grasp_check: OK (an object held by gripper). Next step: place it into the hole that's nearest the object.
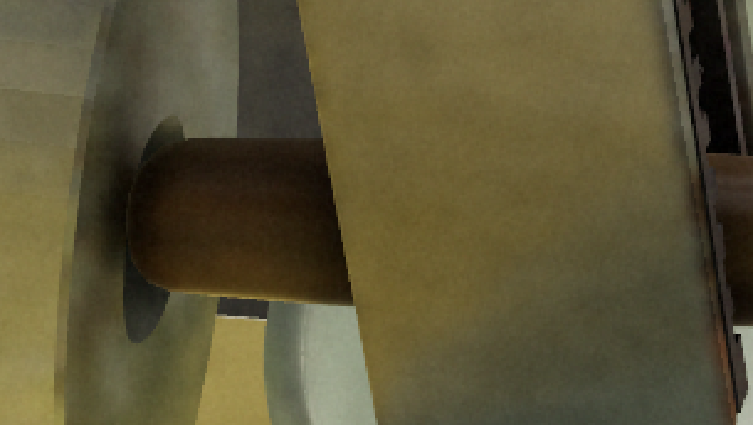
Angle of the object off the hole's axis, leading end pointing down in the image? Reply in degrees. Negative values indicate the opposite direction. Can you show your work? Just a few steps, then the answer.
Leading end at [136, 214]
30 mm back along its center line: [571, 229]
If it were straight, that would be at [570, 264]
The difference has a component of 34.7 px up in the image
At about 14.89 px/mm, that's 34.7 / 14.89 = 2.3 mm
Its tail end leans asin(2.3 / 30) = 4° that way, so its leading end points down in the image
So: 4

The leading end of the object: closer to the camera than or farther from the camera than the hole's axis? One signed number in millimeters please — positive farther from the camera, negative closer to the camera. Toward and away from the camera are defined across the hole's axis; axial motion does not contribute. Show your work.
Leading end at [136, 214], hole at [154, 229]
Gap along the axis ≈ 0.5 mm
Pushed straight in, it lands at [128, 213]
Its miss has a component of 28.1 px closer to the camera
Scale that way ≈ 2.96 px/mm
Offset = 28.1 / 2.96 = 9.5 mm
So: -9.5

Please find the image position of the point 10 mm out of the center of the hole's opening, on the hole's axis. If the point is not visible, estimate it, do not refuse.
[296, 245]

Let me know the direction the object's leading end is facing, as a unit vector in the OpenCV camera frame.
[-0.97, -0.04, 0.25]

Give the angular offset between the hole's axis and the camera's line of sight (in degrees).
78°

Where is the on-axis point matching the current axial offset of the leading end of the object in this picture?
[162, 230]

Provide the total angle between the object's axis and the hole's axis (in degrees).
5°
